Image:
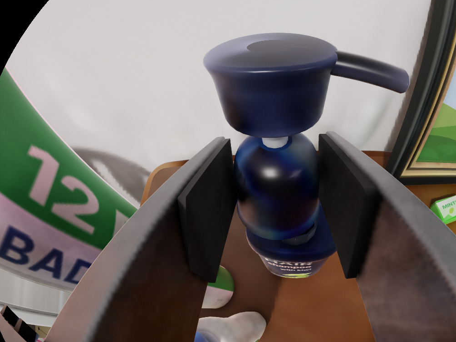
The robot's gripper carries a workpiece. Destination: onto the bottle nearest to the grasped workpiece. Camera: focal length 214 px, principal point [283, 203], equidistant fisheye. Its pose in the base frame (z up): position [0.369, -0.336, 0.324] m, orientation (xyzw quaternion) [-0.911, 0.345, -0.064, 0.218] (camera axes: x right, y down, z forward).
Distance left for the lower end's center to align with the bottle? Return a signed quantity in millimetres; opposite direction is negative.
-9
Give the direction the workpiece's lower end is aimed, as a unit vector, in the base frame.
[-0.08, -0.06, -1.00]
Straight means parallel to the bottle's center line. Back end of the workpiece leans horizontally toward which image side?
Right
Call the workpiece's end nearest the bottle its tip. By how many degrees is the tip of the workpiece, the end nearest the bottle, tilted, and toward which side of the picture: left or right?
2° to the left
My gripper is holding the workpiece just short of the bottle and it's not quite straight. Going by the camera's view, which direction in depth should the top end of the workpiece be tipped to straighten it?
Toward the camera
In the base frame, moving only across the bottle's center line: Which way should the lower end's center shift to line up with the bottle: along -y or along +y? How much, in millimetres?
0 mm
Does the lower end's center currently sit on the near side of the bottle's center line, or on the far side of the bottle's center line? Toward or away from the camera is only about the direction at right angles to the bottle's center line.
near side
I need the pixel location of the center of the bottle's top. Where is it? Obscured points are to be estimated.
[295, 215]
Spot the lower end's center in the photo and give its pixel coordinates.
[278, 200]
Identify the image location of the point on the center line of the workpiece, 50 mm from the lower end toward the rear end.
[273, 114]
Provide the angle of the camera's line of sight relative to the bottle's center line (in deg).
23 degrees
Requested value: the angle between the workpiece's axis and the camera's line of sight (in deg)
32 degrees
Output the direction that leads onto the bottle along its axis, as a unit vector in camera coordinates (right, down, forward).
[0.03, 0.44, 0.90]
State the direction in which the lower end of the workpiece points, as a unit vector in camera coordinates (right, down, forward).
[0.01, 0.52, 0.85]
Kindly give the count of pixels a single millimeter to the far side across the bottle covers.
1.4
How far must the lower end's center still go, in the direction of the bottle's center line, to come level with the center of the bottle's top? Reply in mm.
38 mm
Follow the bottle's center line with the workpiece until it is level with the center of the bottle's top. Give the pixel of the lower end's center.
[281, 227]
